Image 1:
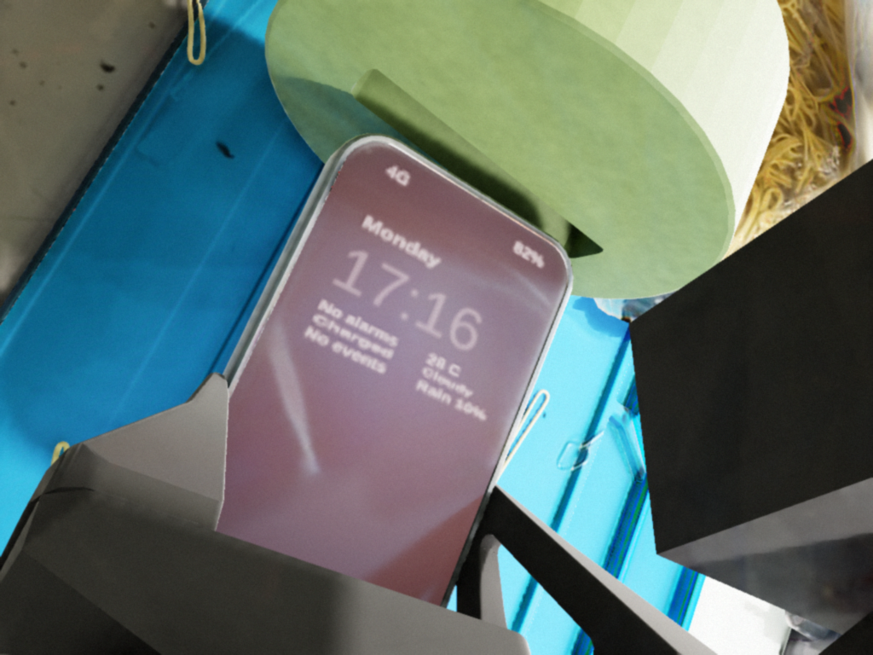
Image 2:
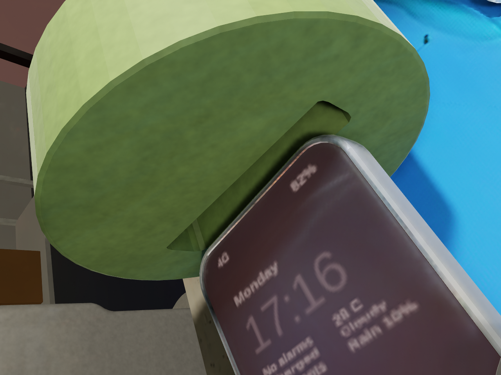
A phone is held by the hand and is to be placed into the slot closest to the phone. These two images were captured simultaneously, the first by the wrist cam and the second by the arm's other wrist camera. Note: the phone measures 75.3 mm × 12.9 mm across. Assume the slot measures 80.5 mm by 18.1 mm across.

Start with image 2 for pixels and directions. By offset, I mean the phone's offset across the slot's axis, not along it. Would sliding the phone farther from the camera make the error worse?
Yes
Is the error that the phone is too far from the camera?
Yes
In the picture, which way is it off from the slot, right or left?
right
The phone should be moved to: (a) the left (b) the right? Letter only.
a
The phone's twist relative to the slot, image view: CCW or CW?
CCW
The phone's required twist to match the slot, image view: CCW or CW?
CW
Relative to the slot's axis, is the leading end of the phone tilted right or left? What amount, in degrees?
Left, 5°
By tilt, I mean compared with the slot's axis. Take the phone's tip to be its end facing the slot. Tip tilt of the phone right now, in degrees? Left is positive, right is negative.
+5°
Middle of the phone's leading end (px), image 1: (471, 193)
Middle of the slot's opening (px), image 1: (481, 175)
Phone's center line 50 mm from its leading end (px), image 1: (397, 361)
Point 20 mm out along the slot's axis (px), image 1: (450, 236)
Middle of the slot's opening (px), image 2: (250, 189)
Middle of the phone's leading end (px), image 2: (261, 201)
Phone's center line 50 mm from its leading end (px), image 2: (339, 341)
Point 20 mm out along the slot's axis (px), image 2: (272, 239)
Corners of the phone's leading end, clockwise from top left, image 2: (310, 131), (334, 139), (224, 254), (198, 254)
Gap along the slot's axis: 5.0 mm
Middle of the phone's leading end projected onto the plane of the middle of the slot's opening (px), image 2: (256, 189)
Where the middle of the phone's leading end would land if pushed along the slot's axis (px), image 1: (479, 178)
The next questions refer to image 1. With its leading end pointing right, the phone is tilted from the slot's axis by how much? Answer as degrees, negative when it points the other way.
-3
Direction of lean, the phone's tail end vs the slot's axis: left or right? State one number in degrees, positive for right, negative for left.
3
